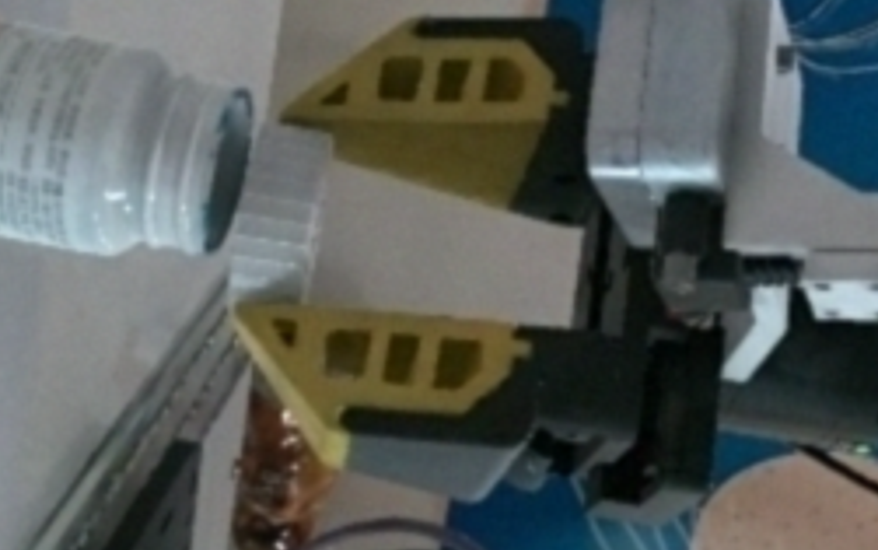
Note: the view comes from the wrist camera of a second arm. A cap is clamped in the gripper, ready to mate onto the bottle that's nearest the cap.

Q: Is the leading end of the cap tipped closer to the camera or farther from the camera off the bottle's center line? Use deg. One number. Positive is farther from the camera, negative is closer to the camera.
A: -5.7
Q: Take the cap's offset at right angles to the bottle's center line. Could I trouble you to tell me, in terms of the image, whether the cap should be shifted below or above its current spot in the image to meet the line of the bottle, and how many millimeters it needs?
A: Above, 9 mm
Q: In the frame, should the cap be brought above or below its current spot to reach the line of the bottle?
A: Above
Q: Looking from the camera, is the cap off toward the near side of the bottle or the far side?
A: Far side
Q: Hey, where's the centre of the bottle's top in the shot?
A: (230, 171)
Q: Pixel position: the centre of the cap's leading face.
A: (246, 216)
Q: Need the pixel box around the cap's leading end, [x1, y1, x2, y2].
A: [226, 121, 265, 312]
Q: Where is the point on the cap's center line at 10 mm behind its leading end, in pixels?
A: (293, 224)
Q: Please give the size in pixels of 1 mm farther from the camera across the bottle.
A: 1.0
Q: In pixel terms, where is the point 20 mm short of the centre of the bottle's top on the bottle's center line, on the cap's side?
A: (326, 190)
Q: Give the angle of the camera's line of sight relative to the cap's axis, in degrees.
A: 85.1
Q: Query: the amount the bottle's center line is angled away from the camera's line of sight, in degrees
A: 78.5
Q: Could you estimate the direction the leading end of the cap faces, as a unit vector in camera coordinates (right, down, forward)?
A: [-0.97, -0.17, -0.16]
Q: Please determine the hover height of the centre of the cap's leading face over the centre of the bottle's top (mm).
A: 2
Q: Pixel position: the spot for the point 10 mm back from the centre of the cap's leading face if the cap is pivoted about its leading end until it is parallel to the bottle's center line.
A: (292, 225)
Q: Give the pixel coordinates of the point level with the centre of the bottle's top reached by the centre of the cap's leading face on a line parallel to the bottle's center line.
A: (235, 214)
